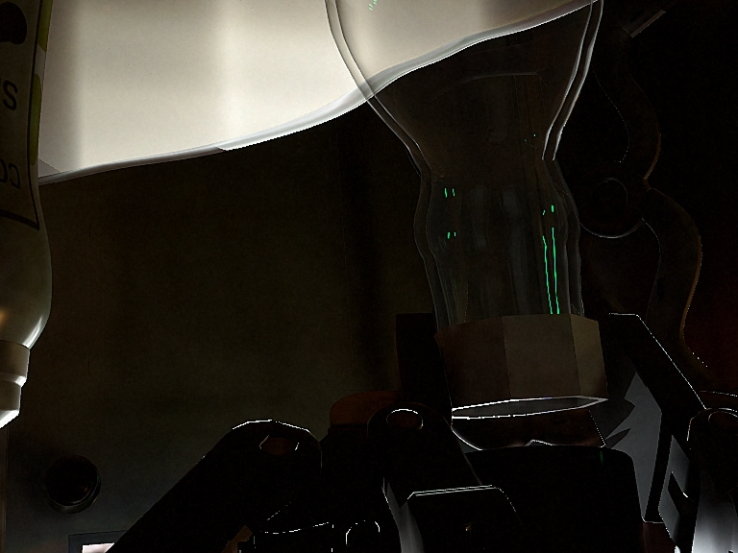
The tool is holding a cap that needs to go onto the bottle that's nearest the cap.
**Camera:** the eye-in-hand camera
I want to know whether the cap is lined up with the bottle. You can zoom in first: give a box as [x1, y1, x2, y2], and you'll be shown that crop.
[350, 183, 720, 553]
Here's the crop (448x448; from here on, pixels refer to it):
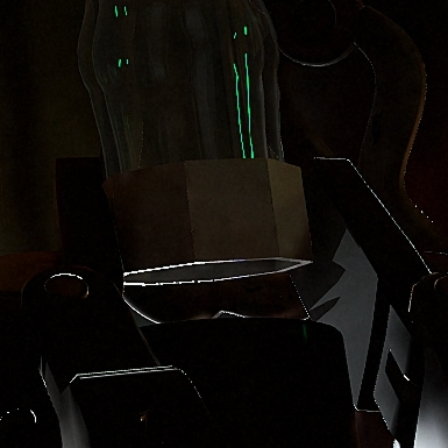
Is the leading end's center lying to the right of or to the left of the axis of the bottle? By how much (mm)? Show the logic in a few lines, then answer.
Leading end at x=216, y=338, bottle at x=206, y=272
Gap along the axis ≈ 9.4 mm
Pushed straight on, it lands at x=208, y=272
Its miss has a component of 1.7 px to the right
Scale that way ≈ 6.96 px/mm
Offset = 1.7 / 6.96 = 0.2 mm
So: right, 0.2 mm
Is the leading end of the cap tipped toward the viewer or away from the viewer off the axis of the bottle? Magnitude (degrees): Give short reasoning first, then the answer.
If it were straight, the cap would be seen about 88° from end-on
It's seen about 81° from end-on
Its tail end leans 88 - 81 = 7° toward the viewer, so its leading end points away from the viewer
So: away, 7 degrees
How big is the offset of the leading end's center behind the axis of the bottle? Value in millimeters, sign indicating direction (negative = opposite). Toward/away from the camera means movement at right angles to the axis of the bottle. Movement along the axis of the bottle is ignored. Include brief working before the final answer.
Leading end at x=216, y=338, bottle at x=206, y=272
Gap along the axis ≈ 9.4 mm
Pushed straight on, it lands at x=208, y=272
Its miss has a component of 0.5 px away from the viewer
Scale that way ≈ 0.65 px/mm
Offset = 0.5 / 0.65 = 0.8 mm
So: +0.8
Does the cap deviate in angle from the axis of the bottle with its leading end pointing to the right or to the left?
right
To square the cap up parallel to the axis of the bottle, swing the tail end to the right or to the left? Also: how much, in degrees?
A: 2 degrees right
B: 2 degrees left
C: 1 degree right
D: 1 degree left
A
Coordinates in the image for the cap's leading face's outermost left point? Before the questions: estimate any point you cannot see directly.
x=93, y=344
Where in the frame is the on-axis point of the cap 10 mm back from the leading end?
x=222, y=410
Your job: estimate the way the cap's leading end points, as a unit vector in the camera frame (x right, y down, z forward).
[-0.02, -0.93, 0.37]
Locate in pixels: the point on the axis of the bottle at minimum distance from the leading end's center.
x=214, y=338
